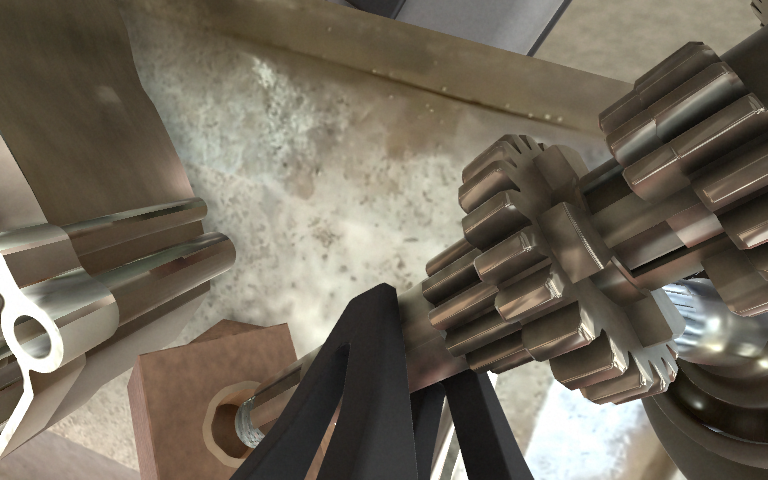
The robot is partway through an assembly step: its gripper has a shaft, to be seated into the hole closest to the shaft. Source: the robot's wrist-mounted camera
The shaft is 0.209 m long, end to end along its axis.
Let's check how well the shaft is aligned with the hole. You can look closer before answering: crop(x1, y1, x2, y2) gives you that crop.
crop(150, 320, 310, 480)
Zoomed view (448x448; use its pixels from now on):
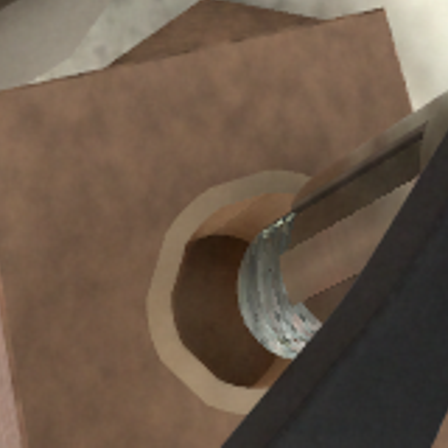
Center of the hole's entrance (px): (267, 286)
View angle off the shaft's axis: 28°
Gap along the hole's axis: 2.2 mm
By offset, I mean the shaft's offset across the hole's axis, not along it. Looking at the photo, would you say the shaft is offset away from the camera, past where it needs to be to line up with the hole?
Yes
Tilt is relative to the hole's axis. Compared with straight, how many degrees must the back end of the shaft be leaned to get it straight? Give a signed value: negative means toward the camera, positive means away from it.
-11°
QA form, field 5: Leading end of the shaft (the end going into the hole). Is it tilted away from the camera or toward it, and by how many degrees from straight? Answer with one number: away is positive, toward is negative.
-11°
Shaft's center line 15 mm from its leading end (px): (359, 255)
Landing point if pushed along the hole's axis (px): (295, 289)
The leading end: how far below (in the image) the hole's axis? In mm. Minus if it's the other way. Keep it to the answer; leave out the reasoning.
1.8
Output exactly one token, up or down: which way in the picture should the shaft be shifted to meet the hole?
up
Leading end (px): (300, 286)
